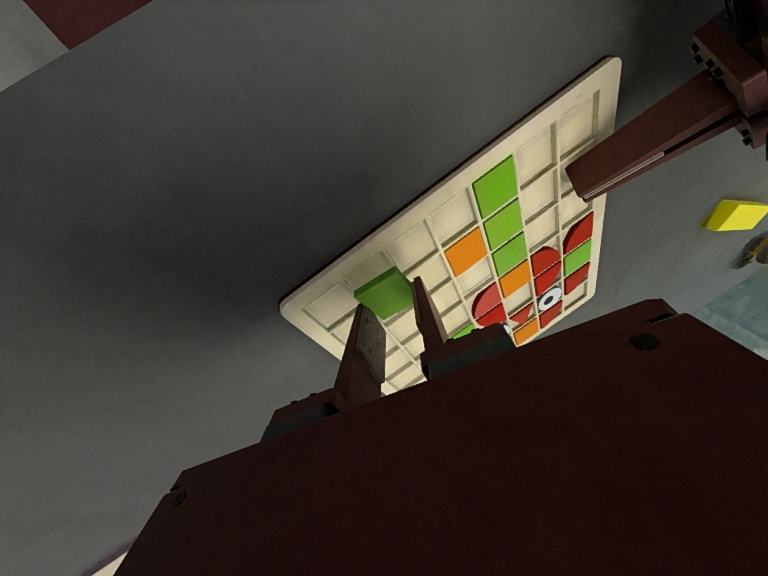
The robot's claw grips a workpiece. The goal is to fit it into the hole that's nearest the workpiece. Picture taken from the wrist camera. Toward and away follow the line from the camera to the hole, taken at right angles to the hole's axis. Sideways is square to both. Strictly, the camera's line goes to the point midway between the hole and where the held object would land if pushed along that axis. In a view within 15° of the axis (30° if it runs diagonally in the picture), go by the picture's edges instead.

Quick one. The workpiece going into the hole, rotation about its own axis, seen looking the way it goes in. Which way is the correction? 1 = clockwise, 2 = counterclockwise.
1
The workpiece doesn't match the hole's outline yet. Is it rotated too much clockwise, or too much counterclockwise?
It's rotated too much counterclockwise.
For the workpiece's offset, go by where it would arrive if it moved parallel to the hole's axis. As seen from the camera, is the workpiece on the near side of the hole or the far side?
near
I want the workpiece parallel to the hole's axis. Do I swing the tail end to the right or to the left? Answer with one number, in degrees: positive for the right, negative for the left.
16
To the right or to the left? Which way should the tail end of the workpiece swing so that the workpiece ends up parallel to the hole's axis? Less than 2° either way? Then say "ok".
Right
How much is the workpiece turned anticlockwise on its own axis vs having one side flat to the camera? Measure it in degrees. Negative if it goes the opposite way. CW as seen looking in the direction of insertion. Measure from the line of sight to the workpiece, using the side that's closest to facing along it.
26
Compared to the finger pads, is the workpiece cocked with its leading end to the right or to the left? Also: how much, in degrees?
Hard to tell from this view: somewhere between 14° left and 14° right. A closer look or another angle would help.
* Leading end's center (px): (388, 292)
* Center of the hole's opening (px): (373, 278)
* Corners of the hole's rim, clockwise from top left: (342, 278), (382, 250), (401, 279), (365, 304)
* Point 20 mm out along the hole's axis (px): (387, 299)
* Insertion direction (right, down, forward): [-0.39, -0.57, 0.73]
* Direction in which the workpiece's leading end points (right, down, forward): [-0.14, -0.70, 0.70]
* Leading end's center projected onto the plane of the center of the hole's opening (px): (374, 272)
